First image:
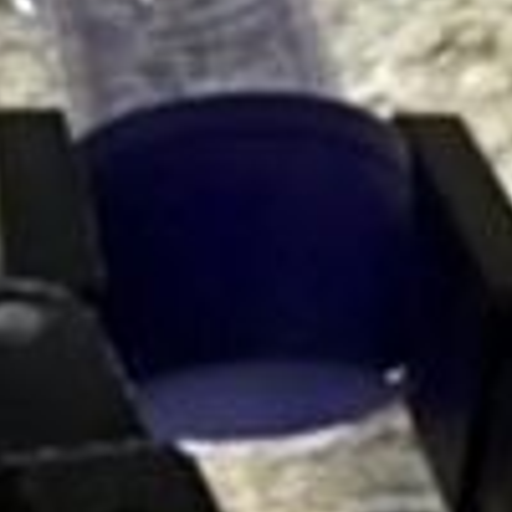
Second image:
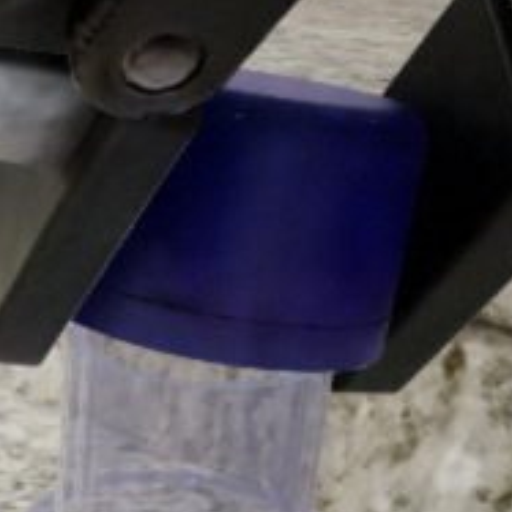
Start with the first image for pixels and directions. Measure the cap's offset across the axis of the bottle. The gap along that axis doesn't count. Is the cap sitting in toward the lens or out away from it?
in

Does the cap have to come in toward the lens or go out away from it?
out

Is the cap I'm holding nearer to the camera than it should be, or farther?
It's nearer than it should be.

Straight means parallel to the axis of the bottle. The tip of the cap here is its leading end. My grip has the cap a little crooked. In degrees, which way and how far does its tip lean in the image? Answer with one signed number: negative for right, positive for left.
-8°

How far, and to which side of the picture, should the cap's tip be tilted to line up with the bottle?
8° to the left

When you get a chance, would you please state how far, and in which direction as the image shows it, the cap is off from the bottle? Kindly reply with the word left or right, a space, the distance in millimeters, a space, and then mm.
right 0.9 mm

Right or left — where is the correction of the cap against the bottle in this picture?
Left

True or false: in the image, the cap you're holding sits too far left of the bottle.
False
